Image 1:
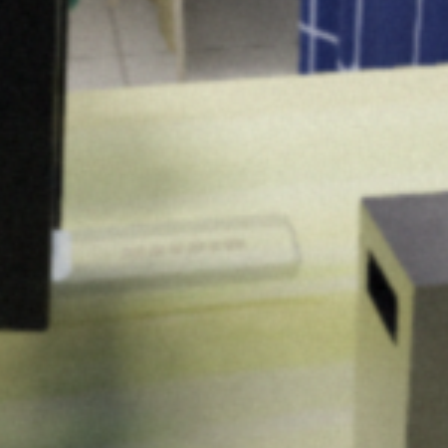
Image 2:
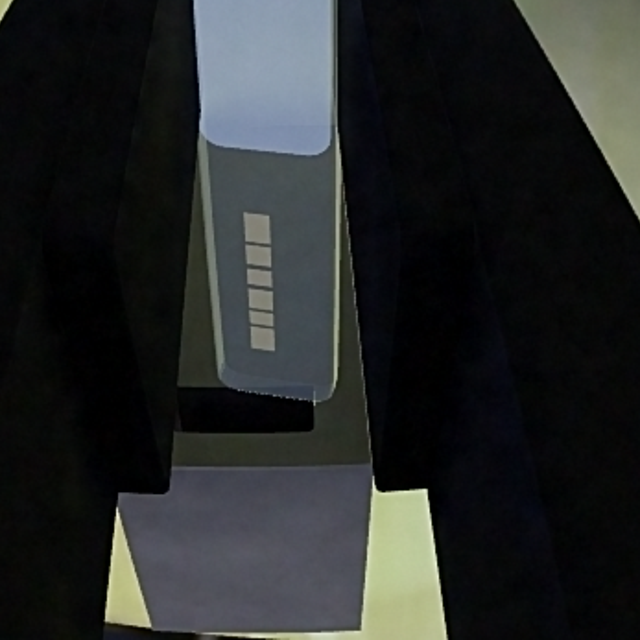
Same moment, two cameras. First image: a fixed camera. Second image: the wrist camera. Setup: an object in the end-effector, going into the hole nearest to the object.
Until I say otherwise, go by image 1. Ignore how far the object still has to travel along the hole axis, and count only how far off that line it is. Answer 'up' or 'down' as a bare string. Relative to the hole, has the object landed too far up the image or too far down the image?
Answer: up

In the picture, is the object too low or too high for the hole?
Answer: It's too high in the picture.

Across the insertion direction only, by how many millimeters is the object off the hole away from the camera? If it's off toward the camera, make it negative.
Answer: +0.9 mm

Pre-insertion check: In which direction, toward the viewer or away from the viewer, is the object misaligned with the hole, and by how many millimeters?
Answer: Away from the viewer, 0.9 mm
